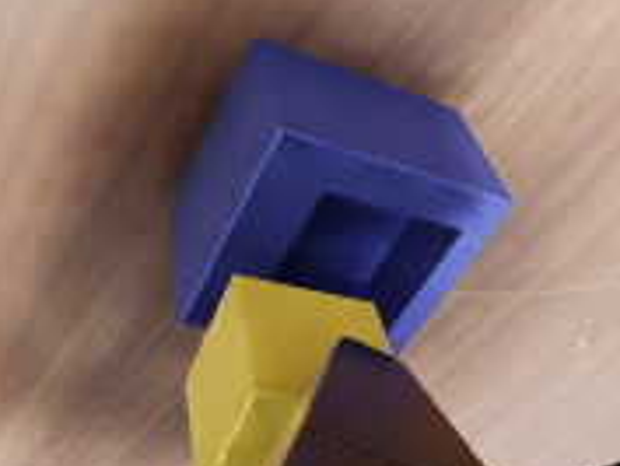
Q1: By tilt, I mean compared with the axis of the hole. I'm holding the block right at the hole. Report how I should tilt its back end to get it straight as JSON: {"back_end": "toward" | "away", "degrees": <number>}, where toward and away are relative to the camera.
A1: {"back_end": "away", "degrees": 4}
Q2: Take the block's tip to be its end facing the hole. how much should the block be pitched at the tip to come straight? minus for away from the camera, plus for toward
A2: +4°
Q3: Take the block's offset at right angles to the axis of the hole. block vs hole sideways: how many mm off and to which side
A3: 16 mm, left
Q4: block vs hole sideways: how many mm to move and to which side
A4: 16 mm, right
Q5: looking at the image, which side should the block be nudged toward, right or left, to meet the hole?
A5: right
